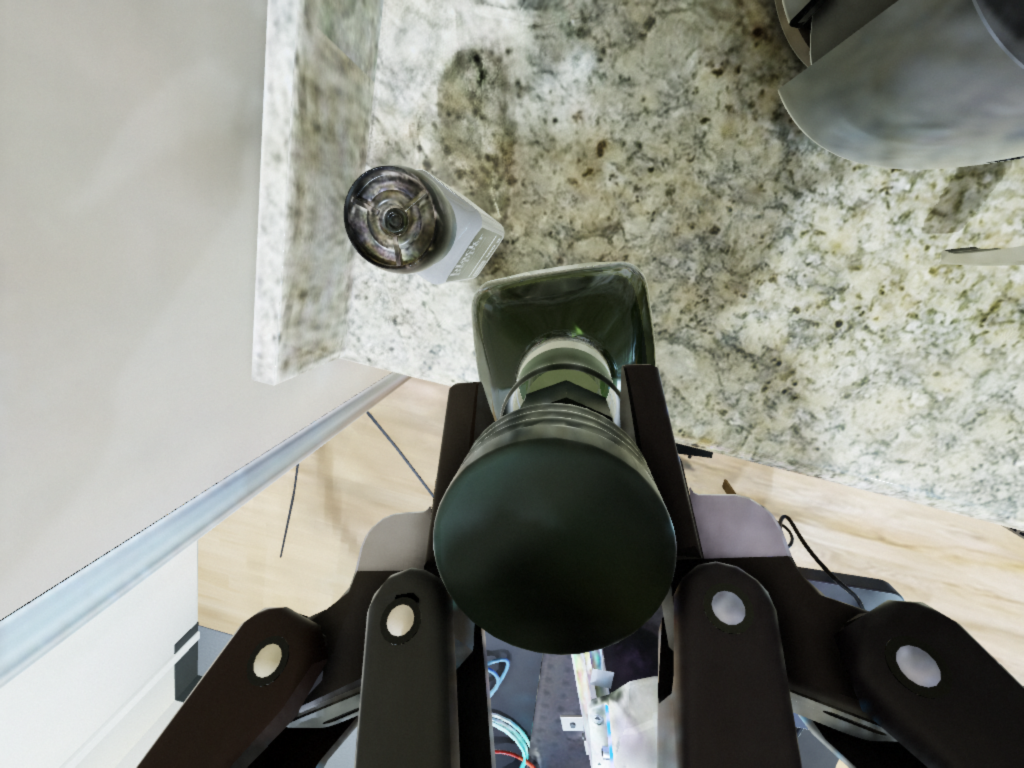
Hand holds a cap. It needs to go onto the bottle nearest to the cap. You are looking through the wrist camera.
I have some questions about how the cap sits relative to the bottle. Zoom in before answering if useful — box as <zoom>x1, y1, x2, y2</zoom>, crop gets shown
<zoom>380, 310, 740, 670</zoom>
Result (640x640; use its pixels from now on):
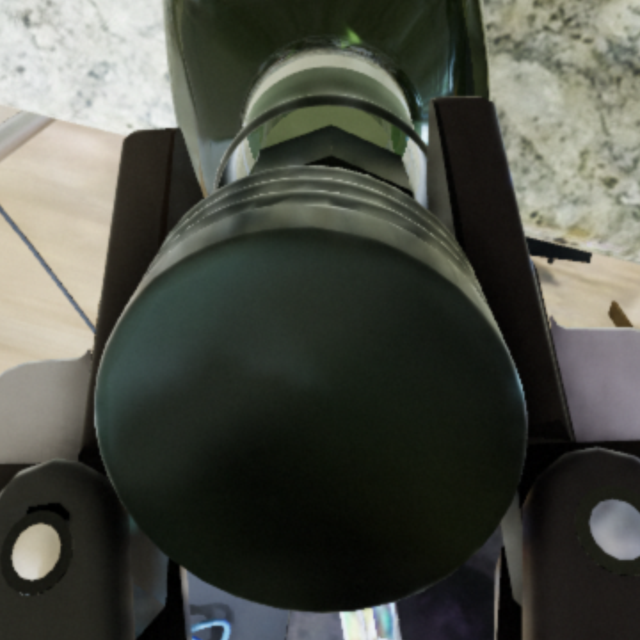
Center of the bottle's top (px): [326, 260]
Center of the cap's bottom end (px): [309, 324]
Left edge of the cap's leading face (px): [145, 315]
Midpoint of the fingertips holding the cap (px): [307, 158]
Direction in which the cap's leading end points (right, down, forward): [0.12, -0.23, 0.97]
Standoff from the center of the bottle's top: 19.7 mm
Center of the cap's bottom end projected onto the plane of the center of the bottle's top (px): [313, 238]
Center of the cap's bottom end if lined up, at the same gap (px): [326, 351]
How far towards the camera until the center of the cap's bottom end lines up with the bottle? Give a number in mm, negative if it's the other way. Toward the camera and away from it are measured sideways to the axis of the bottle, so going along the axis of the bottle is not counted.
-2.7
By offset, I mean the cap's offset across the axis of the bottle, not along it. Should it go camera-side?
No.
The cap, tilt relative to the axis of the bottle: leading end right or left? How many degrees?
0°
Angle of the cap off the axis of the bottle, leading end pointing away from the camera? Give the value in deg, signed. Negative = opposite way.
3
